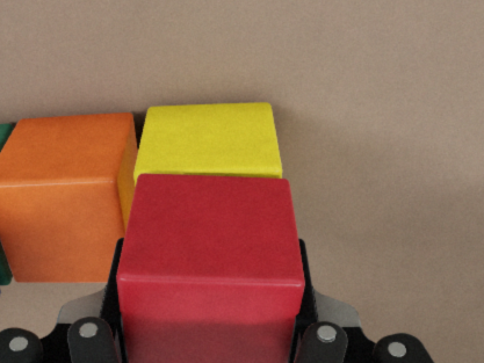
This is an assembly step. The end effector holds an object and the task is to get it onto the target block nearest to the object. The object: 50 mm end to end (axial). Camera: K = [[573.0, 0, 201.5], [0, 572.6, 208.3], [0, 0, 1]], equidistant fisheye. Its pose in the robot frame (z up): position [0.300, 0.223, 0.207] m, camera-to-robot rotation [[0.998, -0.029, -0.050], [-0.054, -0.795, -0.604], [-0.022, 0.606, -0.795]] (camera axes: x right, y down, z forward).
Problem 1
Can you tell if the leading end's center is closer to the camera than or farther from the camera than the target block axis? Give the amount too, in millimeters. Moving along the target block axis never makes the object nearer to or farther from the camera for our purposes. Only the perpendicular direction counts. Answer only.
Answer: 0.3 mm closer
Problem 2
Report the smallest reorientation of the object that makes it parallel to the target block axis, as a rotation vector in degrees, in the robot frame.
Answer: [0, 1, 0]
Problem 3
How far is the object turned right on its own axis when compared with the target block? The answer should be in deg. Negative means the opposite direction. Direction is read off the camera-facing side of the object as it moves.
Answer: 4
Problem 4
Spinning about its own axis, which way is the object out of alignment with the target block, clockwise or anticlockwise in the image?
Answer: It's out clockwise.
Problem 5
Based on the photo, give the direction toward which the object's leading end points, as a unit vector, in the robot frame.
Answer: [0.01, 0.00, -1.00]
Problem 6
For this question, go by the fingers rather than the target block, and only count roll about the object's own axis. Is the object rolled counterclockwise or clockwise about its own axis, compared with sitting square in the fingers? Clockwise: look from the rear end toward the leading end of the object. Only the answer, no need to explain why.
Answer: Clockwise
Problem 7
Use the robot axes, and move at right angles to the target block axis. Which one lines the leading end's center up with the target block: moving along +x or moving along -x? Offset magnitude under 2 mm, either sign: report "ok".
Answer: ok
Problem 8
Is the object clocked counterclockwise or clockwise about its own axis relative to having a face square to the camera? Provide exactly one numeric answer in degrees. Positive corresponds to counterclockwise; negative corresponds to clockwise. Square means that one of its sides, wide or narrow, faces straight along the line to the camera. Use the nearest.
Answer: -1
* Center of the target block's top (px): [210, 229]
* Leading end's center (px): [211, 231]
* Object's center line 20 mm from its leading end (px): [210, 271]
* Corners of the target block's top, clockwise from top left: [132, 173], [282, 168], [278, 277], [149, 280]
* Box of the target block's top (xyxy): [132, 168, 282, 280]
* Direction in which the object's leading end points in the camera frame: [0.03, -0.60, 0.80]
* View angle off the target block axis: 39°
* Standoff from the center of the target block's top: 1.8 mm
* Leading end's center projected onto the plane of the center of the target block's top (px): [211, 228]
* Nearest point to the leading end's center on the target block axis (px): [210, 232]
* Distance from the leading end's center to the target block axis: 0.4 mm
